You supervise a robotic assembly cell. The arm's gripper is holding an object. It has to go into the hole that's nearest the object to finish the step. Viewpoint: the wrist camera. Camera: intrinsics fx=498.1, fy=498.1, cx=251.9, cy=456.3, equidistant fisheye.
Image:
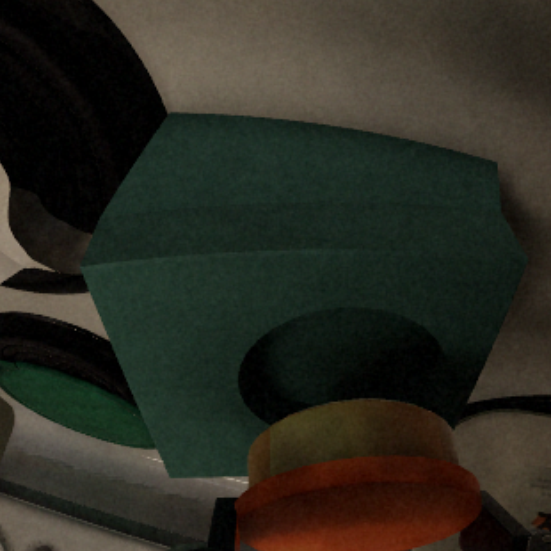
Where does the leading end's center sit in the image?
(351, 450)

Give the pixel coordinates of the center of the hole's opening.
(343, 383)

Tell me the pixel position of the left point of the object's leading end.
(251, 461)

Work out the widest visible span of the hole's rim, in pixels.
209 px

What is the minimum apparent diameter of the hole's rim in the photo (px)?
131 px

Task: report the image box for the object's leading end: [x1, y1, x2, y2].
[249, 395, 450, 488]

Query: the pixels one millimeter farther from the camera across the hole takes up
1.8

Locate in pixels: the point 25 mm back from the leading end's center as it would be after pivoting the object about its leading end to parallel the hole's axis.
(357, 520)

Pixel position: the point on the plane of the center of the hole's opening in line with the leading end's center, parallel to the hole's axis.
(346, 401)

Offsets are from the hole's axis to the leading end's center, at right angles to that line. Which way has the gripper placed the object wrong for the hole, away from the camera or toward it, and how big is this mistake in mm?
Away from the camera, 10.0 mm.

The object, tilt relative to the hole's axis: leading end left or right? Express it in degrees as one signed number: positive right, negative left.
-0.7

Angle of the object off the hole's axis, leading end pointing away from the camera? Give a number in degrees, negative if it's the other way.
-4.6

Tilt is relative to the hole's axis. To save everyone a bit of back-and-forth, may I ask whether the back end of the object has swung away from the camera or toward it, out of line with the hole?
Away

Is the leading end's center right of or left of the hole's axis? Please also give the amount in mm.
Right, 0.3 mm
